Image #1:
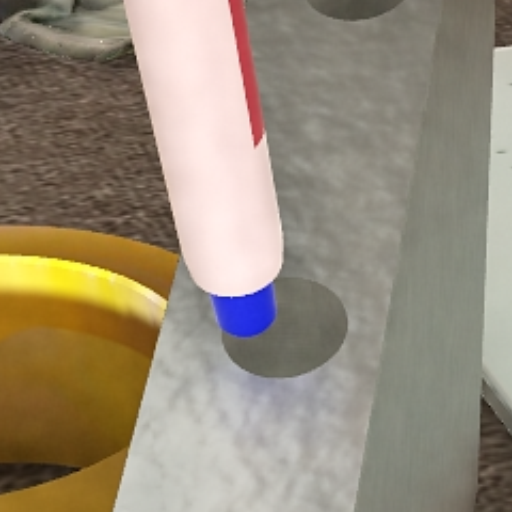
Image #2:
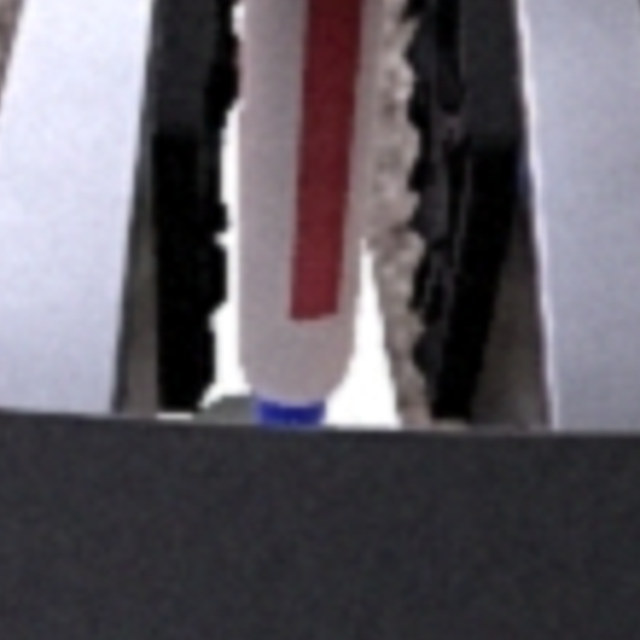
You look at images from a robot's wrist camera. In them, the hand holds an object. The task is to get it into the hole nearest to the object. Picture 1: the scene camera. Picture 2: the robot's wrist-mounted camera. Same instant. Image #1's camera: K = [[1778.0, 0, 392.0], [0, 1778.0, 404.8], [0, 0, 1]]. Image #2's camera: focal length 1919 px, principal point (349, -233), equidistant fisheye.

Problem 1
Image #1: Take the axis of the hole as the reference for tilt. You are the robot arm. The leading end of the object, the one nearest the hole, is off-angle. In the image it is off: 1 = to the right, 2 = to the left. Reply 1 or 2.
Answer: 2

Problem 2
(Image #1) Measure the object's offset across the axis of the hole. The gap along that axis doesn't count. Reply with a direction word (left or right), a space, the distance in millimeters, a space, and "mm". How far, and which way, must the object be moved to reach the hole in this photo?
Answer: right 4 mm

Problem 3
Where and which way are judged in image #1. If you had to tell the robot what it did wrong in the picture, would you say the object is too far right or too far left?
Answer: I'd say it's too far left.

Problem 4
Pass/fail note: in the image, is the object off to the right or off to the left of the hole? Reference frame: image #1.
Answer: Off to the left

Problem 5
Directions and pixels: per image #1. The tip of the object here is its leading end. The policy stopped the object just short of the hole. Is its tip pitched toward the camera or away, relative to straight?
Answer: Its tip is pitched toward the camera.
